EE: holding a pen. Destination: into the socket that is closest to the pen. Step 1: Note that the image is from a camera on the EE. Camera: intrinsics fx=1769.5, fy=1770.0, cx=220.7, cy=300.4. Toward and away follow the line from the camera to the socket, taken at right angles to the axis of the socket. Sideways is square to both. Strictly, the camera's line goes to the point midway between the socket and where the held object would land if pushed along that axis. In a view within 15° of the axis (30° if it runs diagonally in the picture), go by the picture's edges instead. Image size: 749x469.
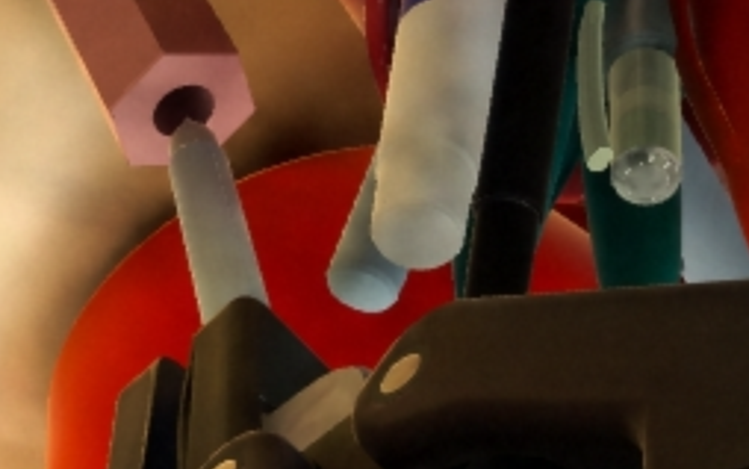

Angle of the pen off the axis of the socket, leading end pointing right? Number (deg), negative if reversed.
7
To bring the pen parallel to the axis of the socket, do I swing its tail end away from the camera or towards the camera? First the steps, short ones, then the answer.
If it were straight, the pen would be seen about 45° from end-on
It's seen about 28° from end-on
Its tail end leans 45 - 28 = 17° towards the camera, so its leading end points away from the camera
So: Away
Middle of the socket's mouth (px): (183, 111)
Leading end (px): (186, 119)
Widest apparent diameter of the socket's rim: 66 px
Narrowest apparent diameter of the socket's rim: 47 px
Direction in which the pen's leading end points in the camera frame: [-0.13, -0.54, 0.83]
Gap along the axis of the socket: 1.4 mm
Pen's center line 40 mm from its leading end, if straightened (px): (295, 318)
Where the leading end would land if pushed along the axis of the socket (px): (183, 112)
